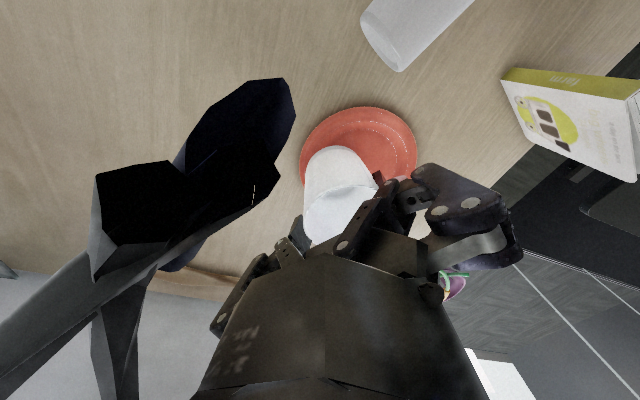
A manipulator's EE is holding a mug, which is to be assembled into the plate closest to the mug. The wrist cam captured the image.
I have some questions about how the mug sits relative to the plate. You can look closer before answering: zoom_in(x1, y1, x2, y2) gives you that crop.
zoom_in(230, 40, 490, 300)
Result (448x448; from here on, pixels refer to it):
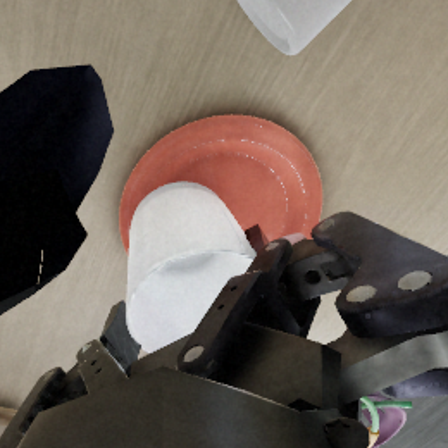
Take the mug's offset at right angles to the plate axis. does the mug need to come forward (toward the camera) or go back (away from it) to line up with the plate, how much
back, 11.0 mm
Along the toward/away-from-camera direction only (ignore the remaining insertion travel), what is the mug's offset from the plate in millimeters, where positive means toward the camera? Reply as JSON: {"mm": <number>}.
{"mm": 11.0}
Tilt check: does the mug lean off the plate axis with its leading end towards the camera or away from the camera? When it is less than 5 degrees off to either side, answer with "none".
none
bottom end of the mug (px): (179,227)
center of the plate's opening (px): (221,226)
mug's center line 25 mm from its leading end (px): (184,248)
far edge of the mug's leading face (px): (192,265)
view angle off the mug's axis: 30 degrees
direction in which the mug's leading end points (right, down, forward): [-0.07, -0.59, 0.80]
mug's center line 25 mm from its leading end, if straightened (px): (183,247)
